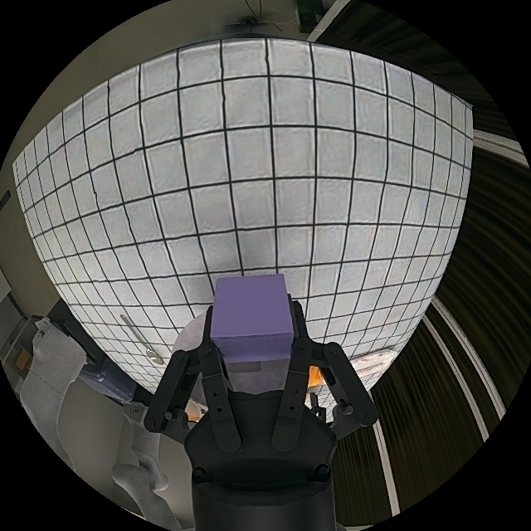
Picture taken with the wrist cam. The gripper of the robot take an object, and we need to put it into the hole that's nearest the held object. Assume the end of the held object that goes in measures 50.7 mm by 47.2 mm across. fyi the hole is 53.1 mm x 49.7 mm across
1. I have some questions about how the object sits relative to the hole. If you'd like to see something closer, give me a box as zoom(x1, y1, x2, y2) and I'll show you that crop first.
zoom(150, 230, 370, 450)
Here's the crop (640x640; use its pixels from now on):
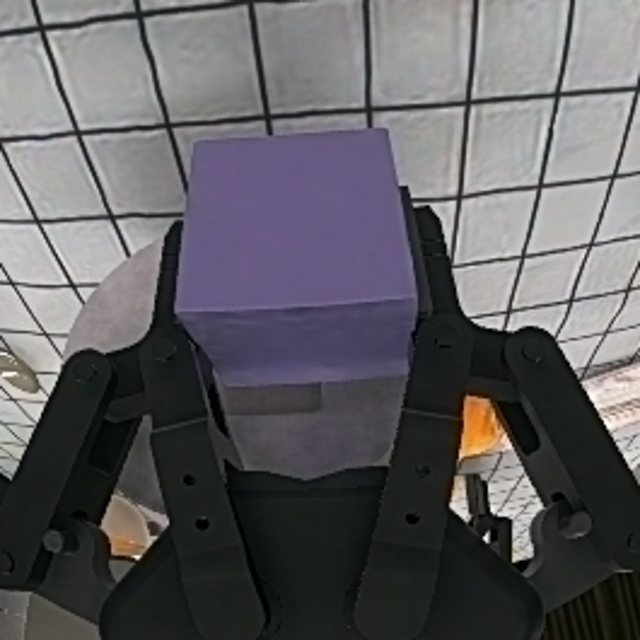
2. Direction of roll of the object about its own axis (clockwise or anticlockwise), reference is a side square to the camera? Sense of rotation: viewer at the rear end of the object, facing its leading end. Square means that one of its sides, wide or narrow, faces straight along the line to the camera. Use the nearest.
Clockwise
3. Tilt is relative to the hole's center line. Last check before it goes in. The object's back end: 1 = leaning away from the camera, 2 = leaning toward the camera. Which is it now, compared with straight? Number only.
2
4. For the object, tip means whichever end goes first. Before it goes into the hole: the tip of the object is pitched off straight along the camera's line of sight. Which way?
Away from the lens
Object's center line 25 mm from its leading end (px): (305, 265)
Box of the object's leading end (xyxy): [224, 235, 411, 387]
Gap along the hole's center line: 13.2 mm
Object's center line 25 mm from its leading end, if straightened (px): (304, 252)
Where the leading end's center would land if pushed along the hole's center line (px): (317, 333)
